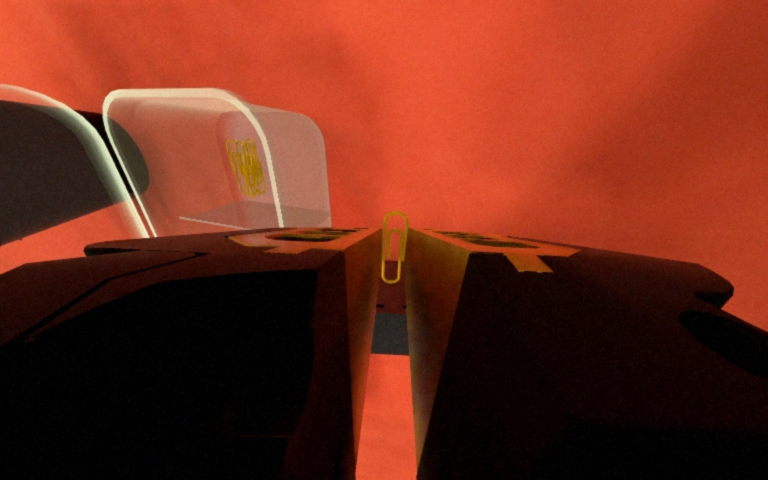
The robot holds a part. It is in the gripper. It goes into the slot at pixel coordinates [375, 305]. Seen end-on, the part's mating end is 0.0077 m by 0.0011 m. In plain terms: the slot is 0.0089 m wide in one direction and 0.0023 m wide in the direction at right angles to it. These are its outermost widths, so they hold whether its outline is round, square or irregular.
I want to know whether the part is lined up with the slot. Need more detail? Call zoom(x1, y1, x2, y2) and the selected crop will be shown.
zoom(320, 200, 490, 370)
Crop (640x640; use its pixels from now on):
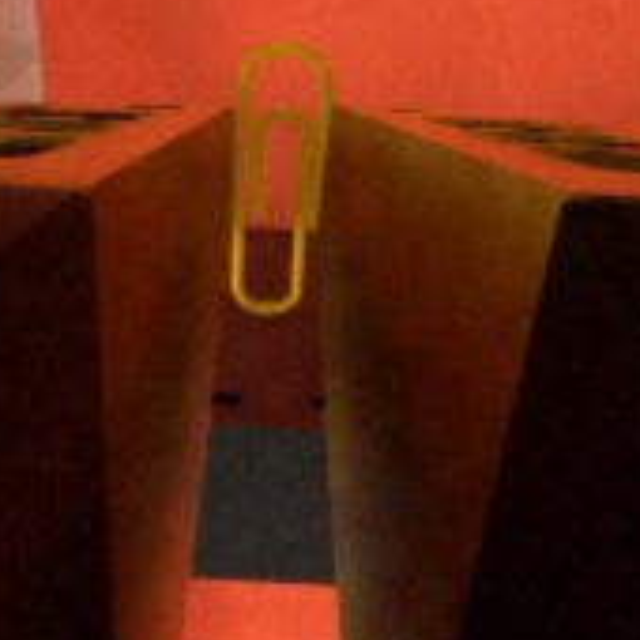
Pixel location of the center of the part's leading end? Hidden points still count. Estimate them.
(265, 311)
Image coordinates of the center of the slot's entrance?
(208, 398)
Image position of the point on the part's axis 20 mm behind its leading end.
(271, 172)
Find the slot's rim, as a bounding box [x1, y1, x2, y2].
[174, 390, 242, 405]
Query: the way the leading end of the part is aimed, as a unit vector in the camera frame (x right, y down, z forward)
[-0.02, 0.80, 0.60]
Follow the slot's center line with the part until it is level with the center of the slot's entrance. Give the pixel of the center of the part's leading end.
(261, 437)
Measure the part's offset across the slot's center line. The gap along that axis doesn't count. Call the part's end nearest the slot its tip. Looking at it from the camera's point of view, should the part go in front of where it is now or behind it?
behind
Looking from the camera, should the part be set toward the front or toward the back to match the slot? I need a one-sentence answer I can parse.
It should be set toward the back.
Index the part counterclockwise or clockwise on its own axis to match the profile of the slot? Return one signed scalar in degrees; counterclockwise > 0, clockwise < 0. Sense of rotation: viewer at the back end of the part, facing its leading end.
1.4
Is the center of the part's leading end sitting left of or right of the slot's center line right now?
right
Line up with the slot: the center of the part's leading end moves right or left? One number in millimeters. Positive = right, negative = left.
-6.8
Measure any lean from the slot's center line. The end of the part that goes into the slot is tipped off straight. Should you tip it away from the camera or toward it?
toward
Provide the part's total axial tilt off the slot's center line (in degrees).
10.0
